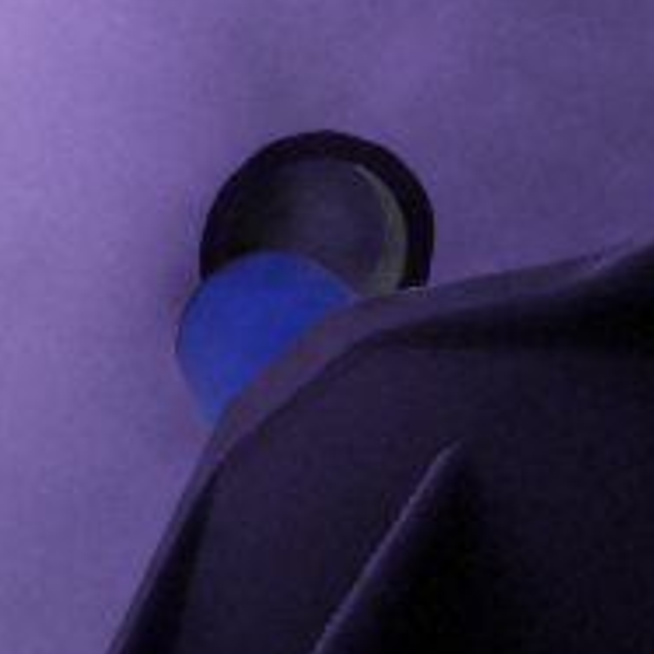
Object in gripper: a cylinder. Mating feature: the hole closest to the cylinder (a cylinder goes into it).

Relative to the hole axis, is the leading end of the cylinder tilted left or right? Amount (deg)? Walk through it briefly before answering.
Leading end at (267, 339)
10 mm back along its center line: (293, 370)
If it were straight, that would be at (293, 370)
The difference has a component of 0.2 px right
At about 12.09 px/mm, that's 0.2 / 12.09 = 0.0 mm
Its back end leans asin(0.0 / 10) = 0° that way
=> 0°
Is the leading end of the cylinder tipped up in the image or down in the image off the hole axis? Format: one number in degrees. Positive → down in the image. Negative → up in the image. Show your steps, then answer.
Leading end at (267, 339)
10 mm back along its center line: (293, 370)
If it were straight, that would be at (293, 370)
The difference has a component of 0.3 px down in the image
At about 11.89 px/mm, that's 0.3 / 11.89 = 0.0 mm
Its back end leans asin(0.0 / 10) = 0° that way
=> 0
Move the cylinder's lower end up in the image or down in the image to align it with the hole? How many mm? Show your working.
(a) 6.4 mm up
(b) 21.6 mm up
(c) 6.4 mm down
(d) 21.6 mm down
Leading end at (267, 339), hole at (319, 251)
Gap along the axis ≈ 5.2 mm
Pushed straight in, it lands at (254, 325)
Its miss has a component of 68.9 px down in the image
Scale that way ≈ 10.7 px/mm
Offset = 68.9 / 10.7 = 6.4 mm
=> a
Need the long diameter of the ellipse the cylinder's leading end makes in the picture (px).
186 px
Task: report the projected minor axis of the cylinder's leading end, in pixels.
173 px
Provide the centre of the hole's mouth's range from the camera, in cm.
13.6 cm
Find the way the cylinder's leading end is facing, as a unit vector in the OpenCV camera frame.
[-0.32, -0.16, 0.93]
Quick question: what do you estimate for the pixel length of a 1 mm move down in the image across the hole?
10.7
